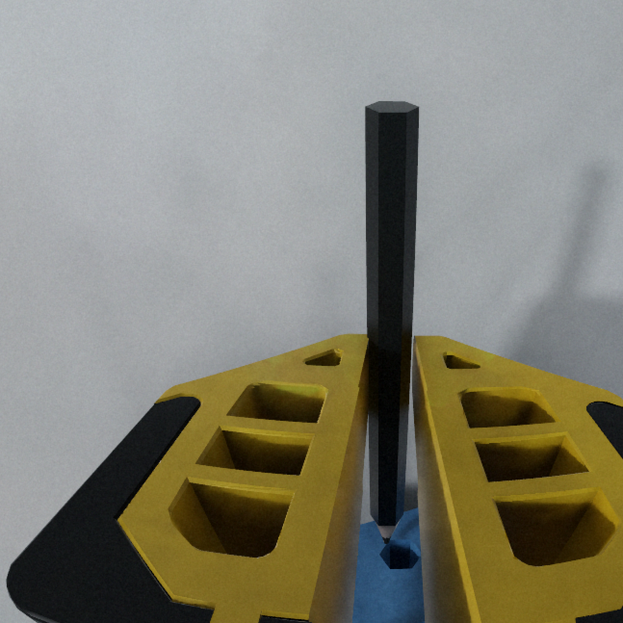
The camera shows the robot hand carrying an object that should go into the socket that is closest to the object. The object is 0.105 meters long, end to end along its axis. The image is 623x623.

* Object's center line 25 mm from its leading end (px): [387, 484]
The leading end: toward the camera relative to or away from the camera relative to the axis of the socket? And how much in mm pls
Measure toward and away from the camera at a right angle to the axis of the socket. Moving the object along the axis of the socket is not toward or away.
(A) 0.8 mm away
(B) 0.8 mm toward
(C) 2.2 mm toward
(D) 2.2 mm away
D
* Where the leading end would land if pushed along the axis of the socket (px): [386, 546]
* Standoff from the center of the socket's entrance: 2.3 mm
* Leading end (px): [386, 542]
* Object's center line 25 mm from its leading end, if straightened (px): [386, 484]
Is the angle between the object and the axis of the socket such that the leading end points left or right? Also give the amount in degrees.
Left, 1 degree
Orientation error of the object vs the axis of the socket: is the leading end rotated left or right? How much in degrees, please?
Left, 1 degree
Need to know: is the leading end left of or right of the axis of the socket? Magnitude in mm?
Left, 3.5 mm
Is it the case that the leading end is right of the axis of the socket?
No
